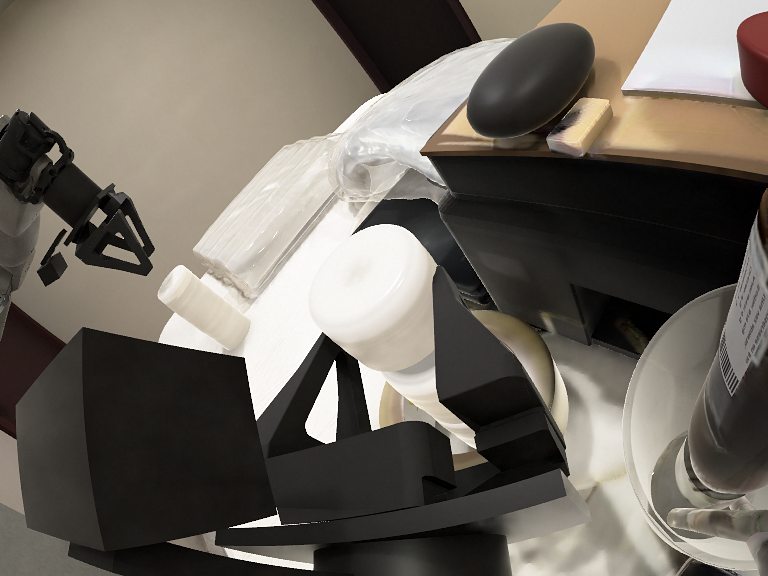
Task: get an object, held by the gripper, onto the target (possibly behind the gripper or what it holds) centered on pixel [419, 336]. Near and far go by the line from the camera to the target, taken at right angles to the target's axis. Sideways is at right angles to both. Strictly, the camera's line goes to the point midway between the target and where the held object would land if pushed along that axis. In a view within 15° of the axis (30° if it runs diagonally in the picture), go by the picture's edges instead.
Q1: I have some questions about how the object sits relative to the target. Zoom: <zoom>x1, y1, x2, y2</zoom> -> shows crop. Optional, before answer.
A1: <zoom>320, 260, 520, 460</zoom>
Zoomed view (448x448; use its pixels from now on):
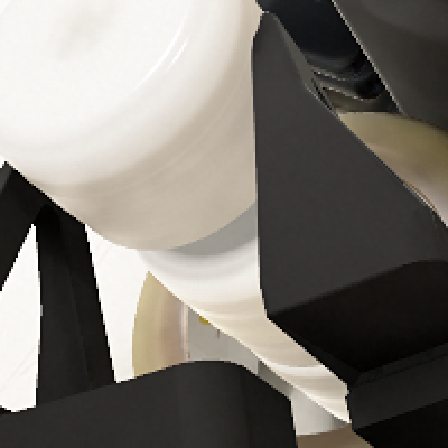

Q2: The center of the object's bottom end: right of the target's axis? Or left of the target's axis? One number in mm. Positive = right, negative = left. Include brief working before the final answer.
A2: Leading end at (180, 127), target at (222, 171)
Gap along the axis ≈ 17.7 mm
Pushed straight on, it lands at (223, 172)
Its miss has a component of 0.3 px right
Scale that way ≈ 4.72 px/mm
Offset = 0.3 / 4.72 = 0.1 mm
=> 0.1

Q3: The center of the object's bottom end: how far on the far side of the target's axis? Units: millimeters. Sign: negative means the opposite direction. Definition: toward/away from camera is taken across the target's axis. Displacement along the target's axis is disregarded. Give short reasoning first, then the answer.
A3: Leading end at (180, 127), target at (222, 171)
Gap along the axis ≈ 17.7 mm
Pushed straight on, it lands at (223, 172)
Its miss has a component of 0.8 px closer to the camera
Scale that way ≈ 3.37 px/mm
Offset = 0.8 / 3.37 = 0.2 mm
=> -0.2

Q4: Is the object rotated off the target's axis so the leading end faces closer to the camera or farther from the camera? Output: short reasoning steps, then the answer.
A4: If it were straight, the object would be seen about 48° from end-on
It's seen about 45° from end-on
Its top leans 48 - 45 = 3° closer to the camera, so its leading end points farther from the camera
=> farther
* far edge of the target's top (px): (169, 116)
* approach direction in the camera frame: [0.54, 0.59, 0.60]
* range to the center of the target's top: 18.6 cm
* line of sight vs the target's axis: 44°
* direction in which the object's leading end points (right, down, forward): [0.53, 0.56, 0.64]
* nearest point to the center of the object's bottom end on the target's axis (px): (179, 126)
